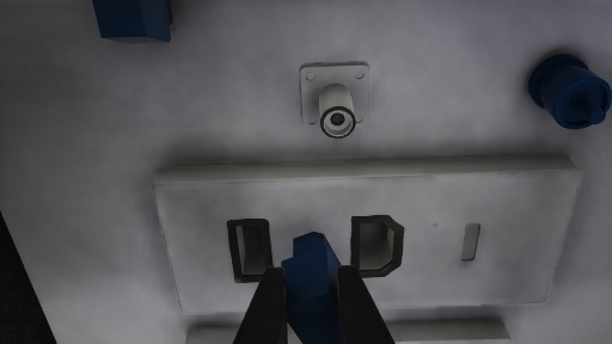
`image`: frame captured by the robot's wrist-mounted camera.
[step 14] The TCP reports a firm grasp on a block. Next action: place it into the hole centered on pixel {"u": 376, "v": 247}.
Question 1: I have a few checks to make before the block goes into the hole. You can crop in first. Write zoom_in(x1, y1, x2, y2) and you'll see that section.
zoom_in(190, 124, 410, 344)
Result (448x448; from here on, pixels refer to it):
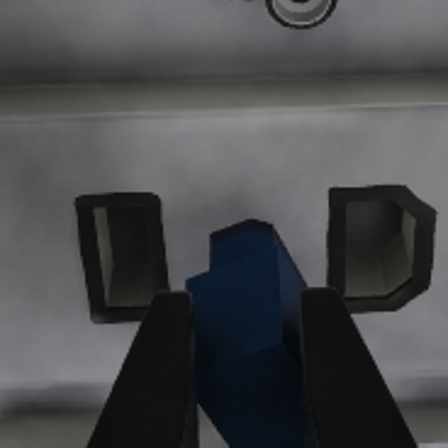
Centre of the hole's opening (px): (379, 252)
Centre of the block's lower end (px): (264, 268)
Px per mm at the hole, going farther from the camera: 5.4
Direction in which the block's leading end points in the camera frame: [-0.01, -0.52, 0.86]
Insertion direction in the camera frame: [0.00, -0.52, 0.85]
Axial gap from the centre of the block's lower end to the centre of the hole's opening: 11 mm
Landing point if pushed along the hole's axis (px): (262, 216)
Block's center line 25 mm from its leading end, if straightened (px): (269, 416)
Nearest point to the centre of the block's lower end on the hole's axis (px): (389, 304)

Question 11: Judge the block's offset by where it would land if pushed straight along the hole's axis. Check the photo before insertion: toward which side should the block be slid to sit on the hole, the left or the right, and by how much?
The right, 16 mm

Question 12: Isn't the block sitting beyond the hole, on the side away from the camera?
No

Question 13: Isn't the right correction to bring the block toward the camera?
No
